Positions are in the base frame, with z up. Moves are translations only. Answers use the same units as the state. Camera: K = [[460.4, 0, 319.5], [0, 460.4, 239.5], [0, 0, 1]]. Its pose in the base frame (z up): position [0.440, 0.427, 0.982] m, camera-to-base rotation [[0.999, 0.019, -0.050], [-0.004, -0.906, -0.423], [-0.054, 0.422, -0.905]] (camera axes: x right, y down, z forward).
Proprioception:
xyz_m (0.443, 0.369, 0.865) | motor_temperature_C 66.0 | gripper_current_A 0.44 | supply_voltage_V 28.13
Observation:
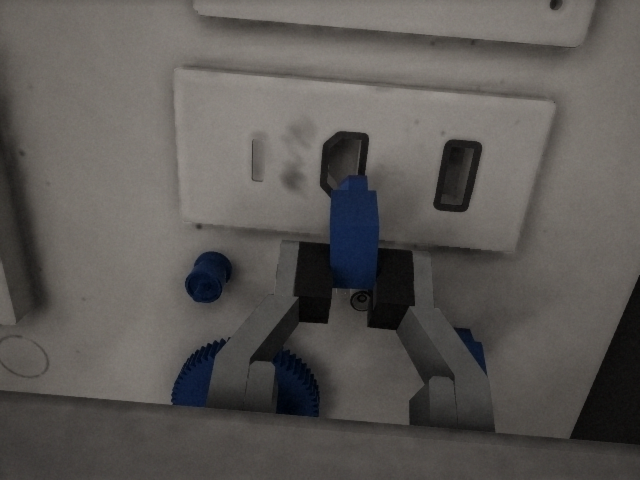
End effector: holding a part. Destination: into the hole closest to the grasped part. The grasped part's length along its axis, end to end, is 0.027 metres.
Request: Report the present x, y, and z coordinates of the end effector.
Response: (0.443, 0.369, 0.865)
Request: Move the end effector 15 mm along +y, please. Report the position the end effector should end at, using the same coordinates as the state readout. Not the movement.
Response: (0.443, 0.384, 0.865)
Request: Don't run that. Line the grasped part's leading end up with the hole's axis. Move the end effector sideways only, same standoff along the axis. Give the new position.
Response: (0.440, 0.375, 0.865)
